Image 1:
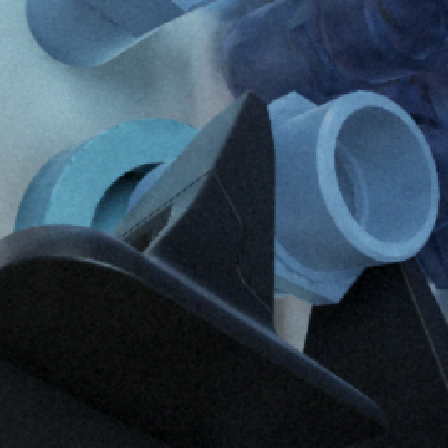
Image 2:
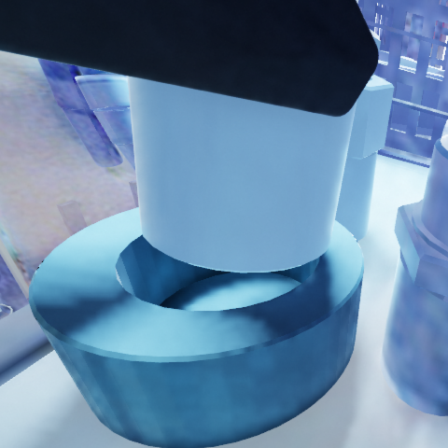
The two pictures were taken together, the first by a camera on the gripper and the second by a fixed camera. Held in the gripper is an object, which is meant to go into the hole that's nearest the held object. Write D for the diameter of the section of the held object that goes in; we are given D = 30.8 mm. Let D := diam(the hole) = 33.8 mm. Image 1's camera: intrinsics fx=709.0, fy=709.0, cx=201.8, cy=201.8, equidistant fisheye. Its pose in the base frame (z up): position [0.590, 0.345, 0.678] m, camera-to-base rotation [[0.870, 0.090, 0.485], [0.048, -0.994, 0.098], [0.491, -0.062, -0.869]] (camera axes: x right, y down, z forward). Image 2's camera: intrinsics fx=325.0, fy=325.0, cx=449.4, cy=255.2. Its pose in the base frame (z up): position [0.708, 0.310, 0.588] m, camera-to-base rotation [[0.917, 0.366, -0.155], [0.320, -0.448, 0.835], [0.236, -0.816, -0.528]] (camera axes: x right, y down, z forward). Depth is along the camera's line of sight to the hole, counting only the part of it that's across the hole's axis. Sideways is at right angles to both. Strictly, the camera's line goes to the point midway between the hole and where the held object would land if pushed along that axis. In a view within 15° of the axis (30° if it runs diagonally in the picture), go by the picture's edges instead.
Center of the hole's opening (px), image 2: (231, 252)

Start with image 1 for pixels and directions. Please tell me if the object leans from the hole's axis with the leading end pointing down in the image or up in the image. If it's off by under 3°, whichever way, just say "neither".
Down

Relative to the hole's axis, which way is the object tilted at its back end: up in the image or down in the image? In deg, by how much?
8° up
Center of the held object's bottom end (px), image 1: (189, 234)
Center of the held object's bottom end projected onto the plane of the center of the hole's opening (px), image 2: (250, 254)
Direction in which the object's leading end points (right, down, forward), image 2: [-0.32, 0.85, 0.42]
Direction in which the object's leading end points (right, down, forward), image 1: [-0.53, 0.19, 0.83]
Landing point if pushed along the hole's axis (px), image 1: (177, 234)
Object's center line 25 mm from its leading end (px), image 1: (261, 212)

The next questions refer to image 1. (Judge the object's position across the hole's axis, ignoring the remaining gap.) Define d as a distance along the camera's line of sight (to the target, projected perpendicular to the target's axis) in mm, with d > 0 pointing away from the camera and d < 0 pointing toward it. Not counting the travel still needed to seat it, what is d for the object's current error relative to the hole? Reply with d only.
3.3
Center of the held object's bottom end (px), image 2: (248, 231)
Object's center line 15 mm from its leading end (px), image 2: (253, 157)
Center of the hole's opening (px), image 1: (164, 241)

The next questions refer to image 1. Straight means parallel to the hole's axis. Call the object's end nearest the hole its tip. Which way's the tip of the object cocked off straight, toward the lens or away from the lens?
Toward
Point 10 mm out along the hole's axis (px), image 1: (186, 241)
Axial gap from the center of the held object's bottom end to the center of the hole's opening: 5.5 mm
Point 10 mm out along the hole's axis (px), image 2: (224, 208)
